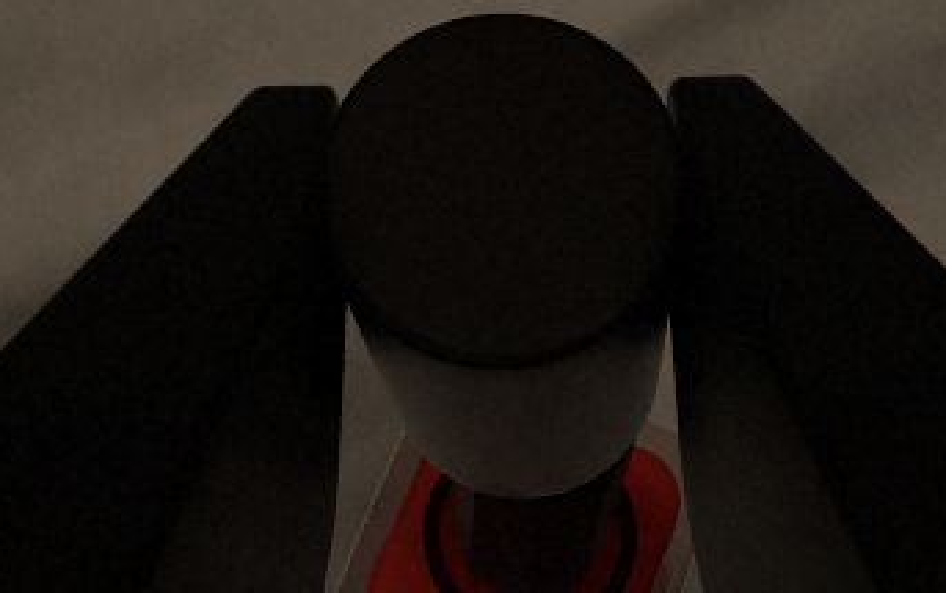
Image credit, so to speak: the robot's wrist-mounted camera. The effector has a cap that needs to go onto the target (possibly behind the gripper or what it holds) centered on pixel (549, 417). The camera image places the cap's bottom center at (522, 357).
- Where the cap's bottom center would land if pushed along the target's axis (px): (511, 451)
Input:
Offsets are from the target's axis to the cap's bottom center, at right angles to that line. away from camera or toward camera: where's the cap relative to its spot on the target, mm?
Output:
toward camera, 2.8 mm
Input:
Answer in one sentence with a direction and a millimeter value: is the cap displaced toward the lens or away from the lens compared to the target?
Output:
It is displaced 2.8 mm toward the lens.
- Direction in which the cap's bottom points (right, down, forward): [0.03, 0.44, 0.90]
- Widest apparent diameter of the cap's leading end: 274 px
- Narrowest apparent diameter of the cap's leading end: 270 px
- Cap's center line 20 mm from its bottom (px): (511, 268)
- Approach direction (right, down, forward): [-0.04, 0.53, 0.85]
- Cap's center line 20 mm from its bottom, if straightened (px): (538, 230)
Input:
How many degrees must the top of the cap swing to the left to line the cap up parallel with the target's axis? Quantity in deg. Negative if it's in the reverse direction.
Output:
-3
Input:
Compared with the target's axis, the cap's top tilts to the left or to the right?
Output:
Left
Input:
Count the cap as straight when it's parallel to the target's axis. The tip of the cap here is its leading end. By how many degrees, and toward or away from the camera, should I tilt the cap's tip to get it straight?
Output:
7 degrees, toward the camera.
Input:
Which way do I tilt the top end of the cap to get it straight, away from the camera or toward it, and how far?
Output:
Away from the camera, 7 degrees
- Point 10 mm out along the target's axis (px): (557, 371)
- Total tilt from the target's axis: 7°
